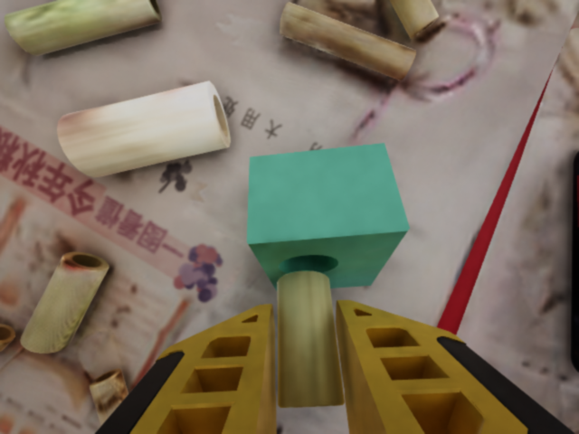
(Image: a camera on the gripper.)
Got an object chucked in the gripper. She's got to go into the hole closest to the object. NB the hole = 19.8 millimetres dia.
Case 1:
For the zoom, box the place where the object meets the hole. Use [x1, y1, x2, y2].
[200, 194, 440, 434]
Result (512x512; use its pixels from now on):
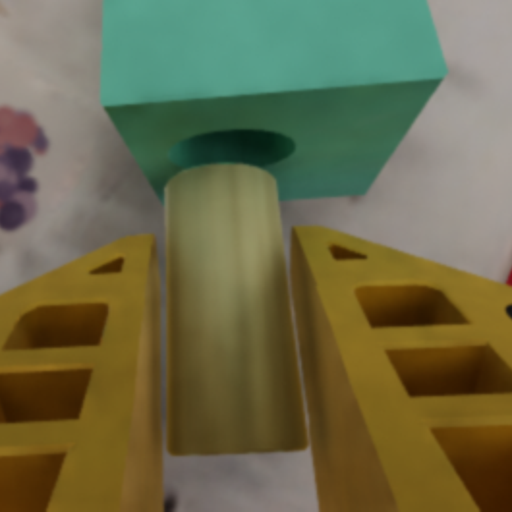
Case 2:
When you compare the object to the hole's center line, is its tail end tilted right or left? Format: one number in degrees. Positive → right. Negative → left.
0
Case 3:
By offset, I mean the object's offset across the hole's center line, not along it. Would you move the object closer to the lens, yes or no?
Yes
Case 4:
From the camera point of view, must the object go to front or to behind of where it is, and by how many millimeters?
To front, 11.1 mm
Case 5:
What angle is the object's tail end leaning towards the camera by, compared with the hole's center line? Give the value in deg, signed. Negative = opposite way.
+6
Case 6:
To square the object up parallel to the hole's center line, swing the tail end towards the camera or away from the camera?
away
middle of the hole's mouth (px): (231, 152)
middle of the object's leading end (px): (220, 184)
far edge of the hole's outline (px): (232, 171)
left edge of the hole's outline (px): (167, 156)
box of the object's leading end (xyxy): [164, 161, 275, 203]
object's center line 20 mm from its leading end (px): (228, 310)
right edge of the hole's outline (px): (296, 147)
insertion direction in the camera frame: [-0.05, -0.87, 0.48]
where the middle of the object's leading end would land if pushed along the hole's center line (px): (219, 173)
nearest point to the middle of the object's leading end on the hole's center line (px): (232, 163)
